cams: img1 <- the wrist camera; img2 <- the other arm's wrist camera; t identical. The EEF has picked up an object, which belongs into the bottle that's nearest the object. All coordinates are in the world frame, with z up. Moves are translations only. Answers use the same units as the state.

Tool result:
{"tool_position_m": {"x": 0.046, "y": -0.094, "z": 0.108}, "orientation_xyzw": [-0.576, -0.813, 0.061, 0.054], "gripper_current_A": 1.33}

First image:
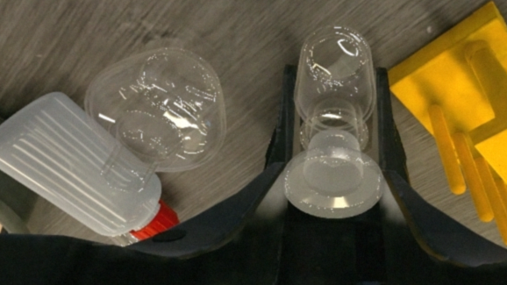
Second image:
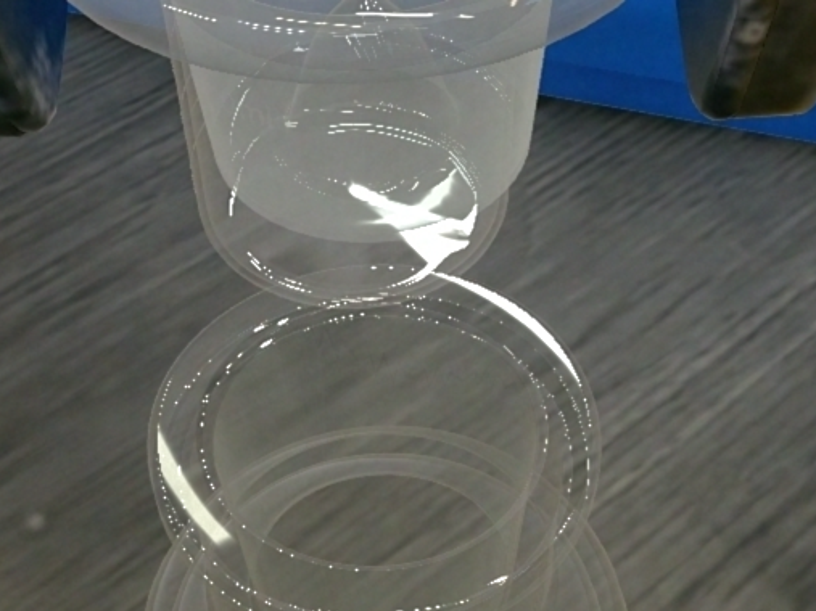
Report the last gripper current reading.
1.33 A
